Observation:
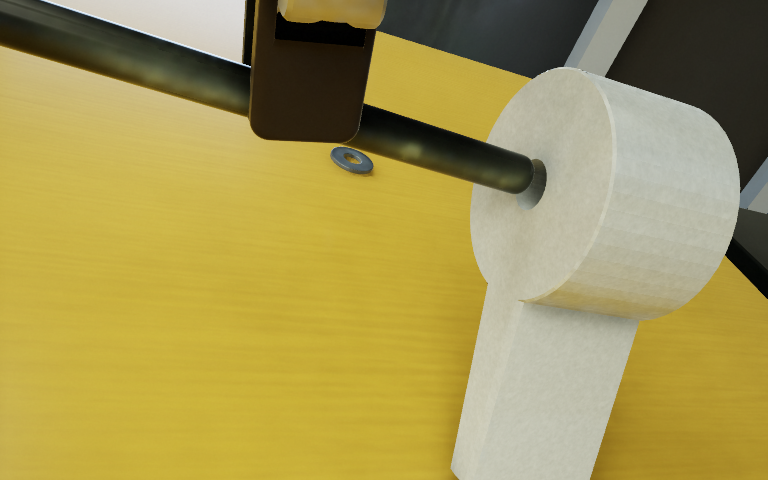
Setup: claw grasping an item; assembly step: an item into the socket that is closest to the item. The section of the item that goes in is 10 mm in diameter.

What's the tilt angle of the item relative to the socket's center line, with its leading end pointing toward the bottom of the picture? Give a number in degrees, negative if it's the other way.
+3

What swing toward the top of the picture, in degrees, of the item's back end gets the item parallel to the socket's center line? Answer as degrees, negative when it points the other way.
-3

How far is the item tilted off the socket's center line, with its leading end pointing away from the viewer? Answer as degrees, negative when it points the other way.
+3

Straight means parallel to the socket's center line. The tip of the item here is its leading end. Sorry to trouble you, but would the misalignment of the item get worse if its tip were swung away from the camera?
Yes

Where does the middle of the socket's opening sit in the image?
[530, 184]

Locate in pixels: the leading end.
[526, 177]

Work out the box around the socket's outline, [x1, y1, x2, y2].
[515, 158, 546, 210]

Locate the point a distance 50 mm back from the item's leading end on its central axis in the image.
[342, 121]

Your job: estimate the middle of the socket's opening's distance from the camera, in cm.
17.5 cm

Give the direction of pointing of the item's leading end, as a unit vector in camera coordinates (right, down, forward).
[0.88, 0.20, 0.43]

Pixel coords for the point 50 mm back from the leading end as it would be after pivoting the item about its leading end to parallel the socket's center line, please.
[336, 131]

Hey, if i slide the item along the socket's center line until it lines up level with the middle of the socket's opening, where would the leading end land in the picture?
[533, 179]
